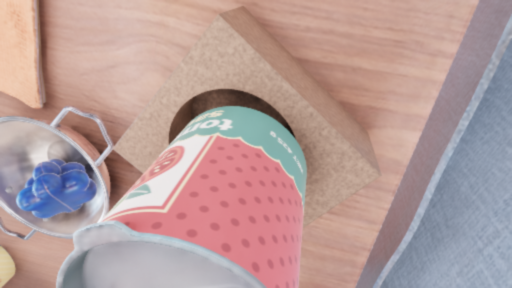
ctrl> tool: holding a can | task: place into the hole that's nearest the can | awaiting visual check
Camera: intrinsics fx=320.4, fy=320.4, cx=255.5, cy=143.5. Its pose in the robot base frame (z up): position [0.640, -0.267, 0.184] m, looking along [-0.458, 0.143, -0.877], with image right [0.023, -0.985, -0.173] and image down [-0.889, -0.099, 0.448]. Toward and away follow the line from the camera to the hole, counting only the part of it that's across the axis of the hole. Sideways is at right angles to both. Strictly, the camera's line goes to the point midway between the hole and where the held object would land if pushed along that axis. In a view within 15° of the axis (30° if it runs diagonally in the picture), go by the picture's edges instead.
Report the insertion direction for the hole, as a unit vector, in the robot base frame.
[0.00, 0.00, -1.00]
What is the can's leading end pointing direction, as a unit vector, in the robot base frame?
[0.01, -0.01, -1.00]
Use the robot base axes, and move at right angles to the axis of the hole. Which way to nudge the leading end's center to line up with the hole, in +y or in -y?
+y
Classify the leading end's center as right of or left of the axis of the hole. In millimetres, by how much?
Right, 6.6 mm
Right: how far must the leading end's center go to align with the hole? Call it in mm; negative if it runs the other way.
-6.6
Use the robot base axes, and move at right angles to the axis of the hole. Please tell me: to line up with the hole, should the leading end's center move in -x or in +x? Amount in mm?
+x, 5.1 mm
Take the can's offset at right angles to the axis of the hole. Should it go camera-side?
Yes.
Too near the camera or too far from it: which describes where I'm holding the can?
Too far from it.
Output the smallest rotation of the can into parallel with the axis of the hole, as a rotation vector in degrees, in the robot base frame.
[0, 1, 0]
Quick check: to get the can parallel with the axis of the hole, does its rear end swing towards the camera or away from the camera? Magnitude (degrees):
Towards, 1 degree
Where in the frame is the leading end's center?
(239, 167)
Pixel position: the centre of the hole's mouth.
(231, 153)
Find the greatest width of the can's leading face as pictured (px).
134 px
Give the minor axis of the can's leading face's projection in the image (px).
110 px
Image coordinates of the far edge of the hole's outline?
(210, 200)
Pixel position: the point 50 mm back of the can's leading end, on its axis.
(207, 242)
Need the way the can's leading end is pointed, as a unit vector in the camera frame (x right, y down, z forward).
[0.18, -0.46, 0.87]
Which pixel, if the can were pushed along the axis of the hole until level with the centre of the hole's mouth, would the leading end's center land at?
(241, 163)
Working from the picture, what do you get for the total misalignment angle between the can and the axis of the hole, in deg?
1 degree
